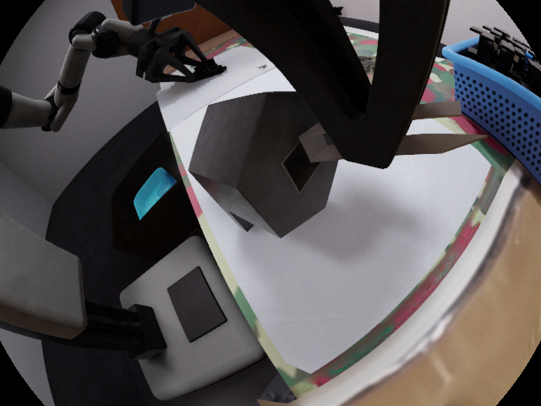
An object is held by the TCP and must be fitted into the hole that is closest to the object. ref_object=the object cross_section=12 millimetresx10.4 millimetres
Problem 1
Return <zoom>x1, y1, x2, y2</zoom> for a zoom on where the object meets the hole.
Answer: <zoom>220, 50, 380, 210</zoom>
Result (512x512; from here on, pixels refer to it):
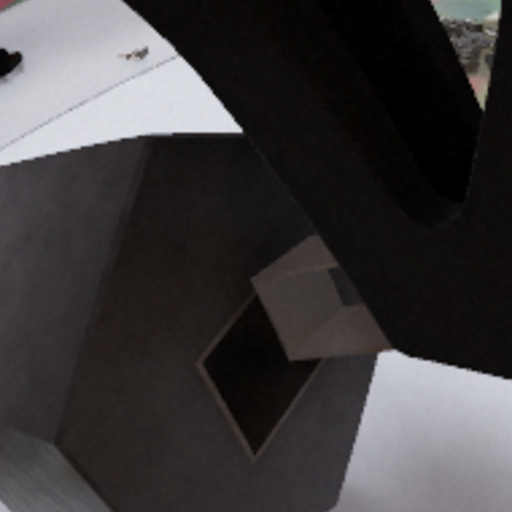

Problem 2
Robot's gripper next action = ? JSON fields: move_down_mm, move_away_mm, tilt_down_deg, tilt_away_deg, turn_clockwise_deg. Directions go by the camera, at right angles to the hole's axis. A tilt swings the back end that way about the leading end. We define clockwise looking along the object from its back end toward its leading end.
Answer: {"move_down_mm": 7.8, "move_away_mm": -1.0, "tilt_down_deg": 12, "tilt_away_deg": 9, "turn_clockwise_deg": -13}

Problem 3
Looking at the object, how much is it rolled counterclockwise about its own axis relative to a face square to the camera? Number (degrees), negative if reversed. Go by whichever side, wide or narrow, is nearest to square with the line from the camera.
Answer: 20
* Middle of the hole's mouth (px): (269, 359)
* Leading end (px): (299, 296)
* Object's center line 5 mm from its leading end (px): (331, 290)
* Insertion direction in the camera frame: [-0.68, -0.26, 0.68]
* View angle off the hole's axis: 53°
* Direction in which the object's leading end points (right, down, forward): [-0.57, -0.07, 0.82]
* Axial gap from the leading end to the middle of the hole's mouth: 2.5 mm
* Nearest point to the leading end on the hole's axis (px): (286, 362)
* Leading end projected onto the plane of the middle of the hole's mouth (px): (282, 294)
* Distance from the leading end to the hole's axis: 7.9 mm
